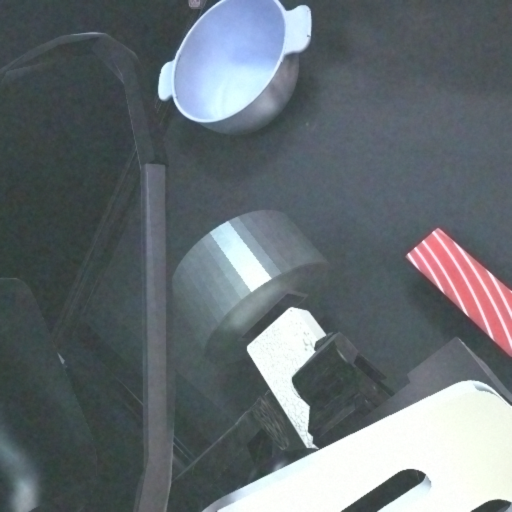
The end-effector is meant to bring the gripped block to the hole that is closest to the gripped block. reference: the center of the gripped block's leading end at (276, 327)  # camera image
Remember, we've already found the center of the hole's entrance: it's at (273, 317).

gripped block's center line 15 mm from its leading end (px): (291, 349)
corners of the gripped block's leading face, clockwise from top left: (244, 347), (290, 305), (306, 308), (263, 347)
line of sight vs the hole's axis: 70°
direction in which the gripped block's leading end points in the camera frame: [-0.52, -0.70, 0.49]
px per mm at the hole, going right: 1.7
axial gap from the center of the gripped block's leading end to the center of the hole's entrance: 8 mm
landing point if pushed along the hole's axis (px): (268, 316)
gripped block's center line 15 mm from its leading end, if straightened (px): (291, 349)
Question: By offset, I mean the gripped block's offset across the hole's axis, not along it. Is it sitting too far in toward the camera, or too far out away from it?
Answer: Too far in toward the camera
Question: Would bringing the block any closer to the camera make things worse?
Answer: Yes
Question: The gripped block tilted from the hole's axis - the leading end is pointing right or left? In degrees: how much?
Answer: right, 1°
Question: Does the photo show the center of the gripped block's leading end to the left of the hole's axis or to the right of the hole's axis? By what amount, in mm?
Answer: left, 2 mm
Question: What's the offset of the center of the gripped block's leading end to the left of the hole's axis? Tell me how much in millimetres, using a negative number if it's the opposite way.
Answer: 2
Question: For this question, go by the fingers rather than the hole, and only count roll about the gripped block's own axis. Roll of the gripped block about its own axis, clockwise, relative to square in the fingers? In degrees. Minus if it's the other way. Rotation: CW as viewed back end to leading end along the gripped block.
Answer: 4
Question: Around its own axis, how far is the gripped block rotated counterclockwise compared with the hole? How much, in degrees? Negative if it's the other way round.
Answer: -1
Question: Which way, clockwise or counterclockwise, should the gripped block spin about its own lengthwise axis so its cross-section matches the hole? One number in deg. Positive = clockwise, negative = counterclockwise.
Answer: -1
